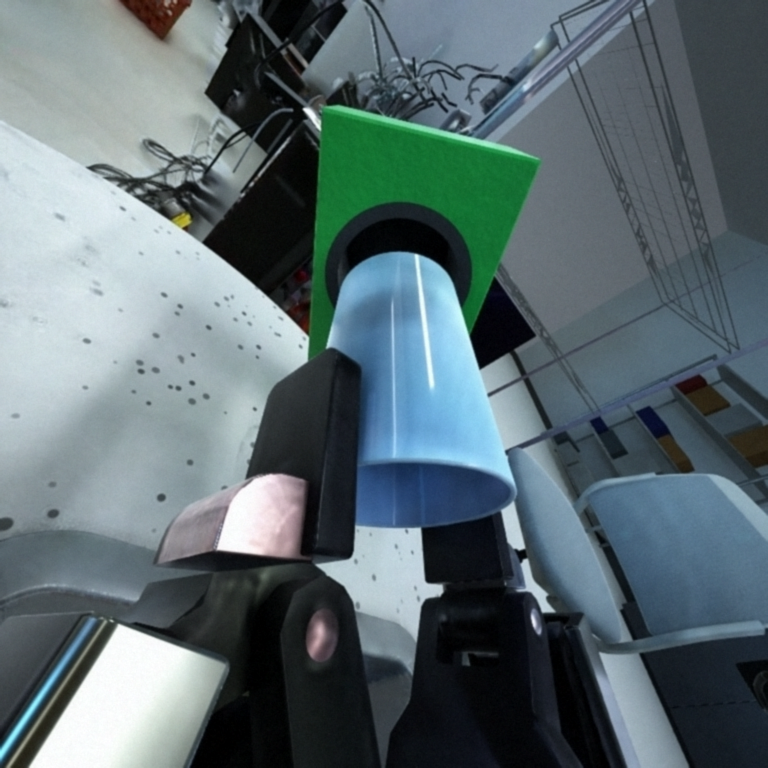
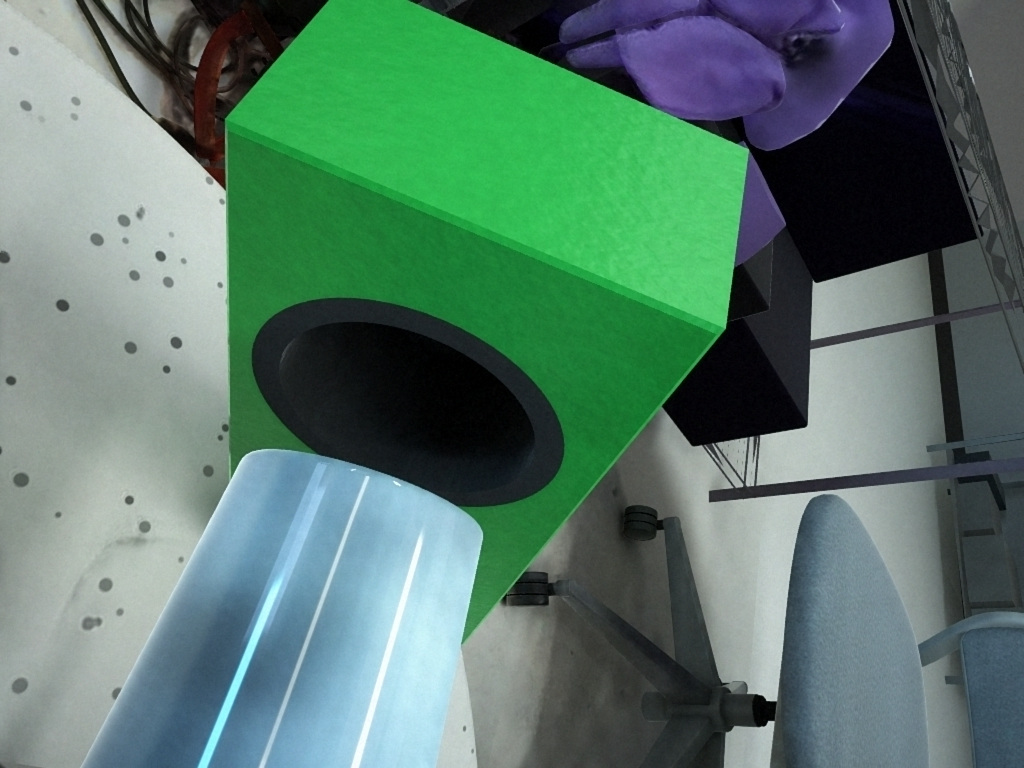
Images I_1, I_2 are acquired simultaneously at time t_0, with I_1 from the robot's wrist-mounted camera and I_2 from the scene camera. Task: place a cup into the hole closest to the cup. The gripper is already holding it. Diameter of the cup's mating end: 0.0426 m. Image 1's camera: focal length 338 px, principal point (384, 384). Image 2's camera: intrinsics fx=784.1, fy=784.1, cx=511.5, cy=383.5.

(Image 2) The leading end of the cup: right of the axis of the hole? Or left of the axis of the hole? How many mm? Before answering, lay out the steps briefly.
Leading end at (365, 496), hole at (405, 417)
Gap along the axis ≈ 16.4 mm
Pushed straight in, it lands at (402, 413)
Its miss has a component of 4.4 px left
Scale that way ≈ 6.04 px/mm
Offset = 4.4 / 6.04 = 0.7 mm
=> left, 0.7 mm
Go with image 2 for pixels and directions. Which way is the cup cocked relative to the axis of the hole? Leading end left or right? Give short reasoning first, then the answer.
Leading end at (365, 496)
30 mm back along its center line: (294, 699)
If it were straight, that would be at (280, 689)
The difference has a component of 16.8 px right
At about 7.48 px/mm, that's 16.8 / 7.48 = 2.2 mm
Its tail end leans asin(2.2 / 30) = 4° that way, so its leading end points left
=> left
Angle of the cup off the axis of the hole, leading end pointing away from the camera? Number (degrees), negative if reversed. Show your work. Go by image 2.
If it were straight, the cup would be seen about 64° from end-on
It's seen about 78° from end-on
Its tail end leans 78 - 64 = 14° away from the camera, so its leading end points toward the camera
=> -14
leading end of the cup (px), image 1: (396, 301)
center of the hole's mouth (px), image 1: (397, 282)
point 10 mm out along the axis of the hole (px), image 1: (398, 294)
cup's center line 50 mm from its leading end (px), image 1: (400, 437)
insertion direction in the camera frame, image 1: [0.02, -0.64, 0.77]
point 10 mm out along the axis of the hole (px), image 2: (384, 466)
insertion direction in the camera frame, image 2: [0.26, -0.75, 0.61]
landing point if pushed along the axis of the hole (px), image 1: (396, 281)
